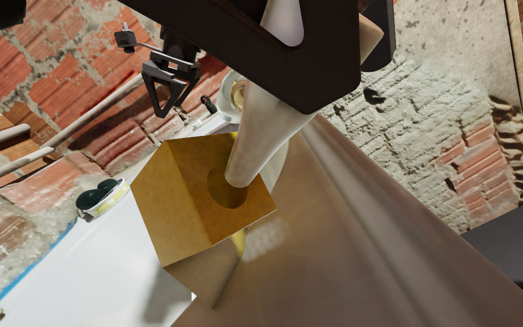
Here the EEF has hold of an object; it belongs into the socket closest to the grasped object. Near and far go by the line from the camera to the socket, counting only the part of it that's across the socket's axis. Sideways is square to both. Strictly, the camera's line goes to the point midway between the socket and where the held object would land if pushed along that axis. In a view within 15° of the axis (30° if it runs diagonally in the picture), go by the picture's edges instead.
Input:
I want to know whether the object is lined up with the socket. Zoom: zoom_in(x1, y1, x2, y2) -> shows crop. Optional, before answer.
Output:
zoom_in(160, 20, 370, 230)
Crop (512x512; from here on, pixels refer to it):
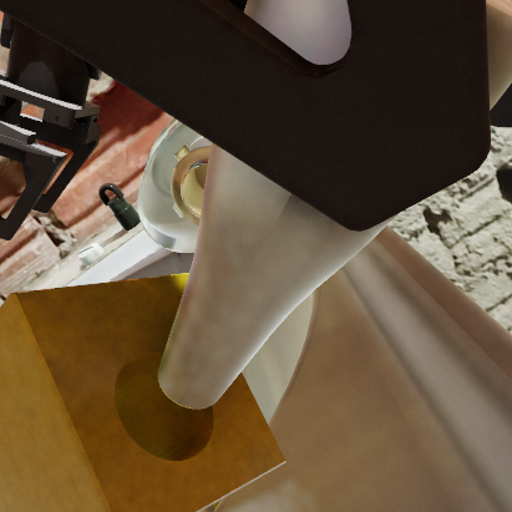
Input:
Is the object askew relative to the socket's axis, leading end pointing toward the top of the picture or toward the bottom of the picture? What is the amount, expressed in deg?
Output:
18 degrees down
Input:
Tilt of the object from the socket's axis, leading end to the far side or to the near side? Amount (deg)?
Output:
3 degrees to the far side
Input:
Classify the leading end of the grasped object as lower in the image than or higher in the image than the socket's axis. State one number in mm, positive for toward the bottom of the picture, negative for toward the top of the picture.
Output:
-0.9
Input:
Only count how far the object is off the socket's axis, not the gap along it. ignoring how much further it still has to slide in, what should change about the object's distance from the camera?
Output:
make it closer
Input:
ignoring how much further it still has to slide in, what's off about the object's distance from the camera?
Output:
it's too far
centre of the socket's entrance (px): (166, 404)
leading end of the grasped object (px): (189, 383)
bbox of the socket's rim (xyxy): [114, 352, 213, 461]
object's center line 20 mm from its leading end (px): (232, 303)
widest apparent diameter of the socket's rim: 117 px
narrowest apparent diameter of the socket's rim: 89 px
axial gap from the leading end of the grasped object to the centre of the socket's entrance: 4.5 mm
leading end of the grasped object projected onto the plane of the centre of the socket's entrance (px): (174, 392)
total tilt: 19 degrees
